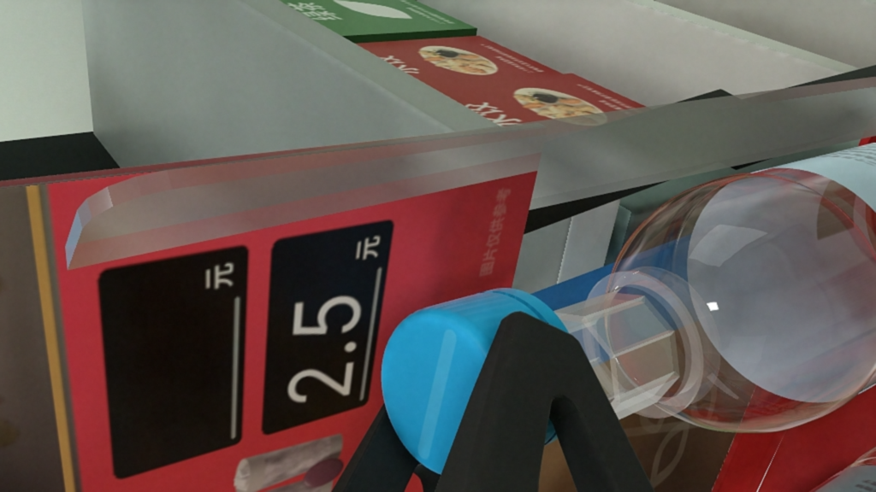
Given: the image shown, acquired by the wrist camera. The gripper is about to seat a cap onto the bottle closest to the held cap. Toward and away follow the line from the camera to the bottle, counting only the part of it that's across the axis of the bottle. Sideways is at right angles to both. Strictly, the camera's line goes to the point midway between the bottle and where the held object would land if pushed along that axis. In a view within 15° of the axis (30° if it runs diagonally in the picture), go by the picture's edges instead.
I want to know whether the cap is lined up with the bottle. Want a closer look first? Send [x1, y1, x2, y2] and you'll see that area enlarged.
[300, 102, 690, 492]
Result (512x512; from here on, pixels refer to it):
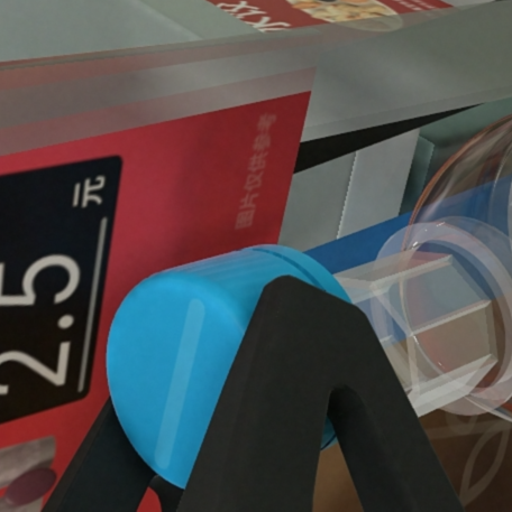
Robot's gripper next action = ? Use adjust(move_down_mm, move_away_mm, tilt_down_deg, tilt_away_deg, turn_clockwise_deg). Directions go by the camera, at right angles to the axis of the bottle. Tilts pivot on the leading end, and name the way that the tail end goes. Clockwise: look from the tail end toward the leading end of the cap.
adjust(4.4, 3.5, 0, 13, 0)
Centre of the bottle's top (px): (359, 351)
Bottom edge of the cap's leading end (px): (319, 451)
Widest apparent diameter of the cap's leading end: 215 px
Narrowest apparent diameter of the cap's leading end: 161 px
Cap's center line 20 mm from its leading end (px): (181, 385)
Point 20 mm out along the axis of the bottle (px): (257, 391)
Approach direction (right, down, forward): [0.81, -0.19, 0.55]
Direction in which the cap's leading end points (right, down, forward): [0.68, -0.12, 0.72]
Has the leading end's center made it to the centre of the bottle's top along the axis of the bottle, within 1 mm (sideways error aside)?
No
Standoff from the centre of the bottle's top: 16.4 mm
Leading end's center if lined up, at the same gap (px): (276, 383)
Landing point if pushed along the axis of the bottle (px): (363, 318)
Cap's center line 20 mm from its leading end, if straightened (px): (161, 392)
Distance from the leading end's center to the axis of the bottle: 5.6 mm
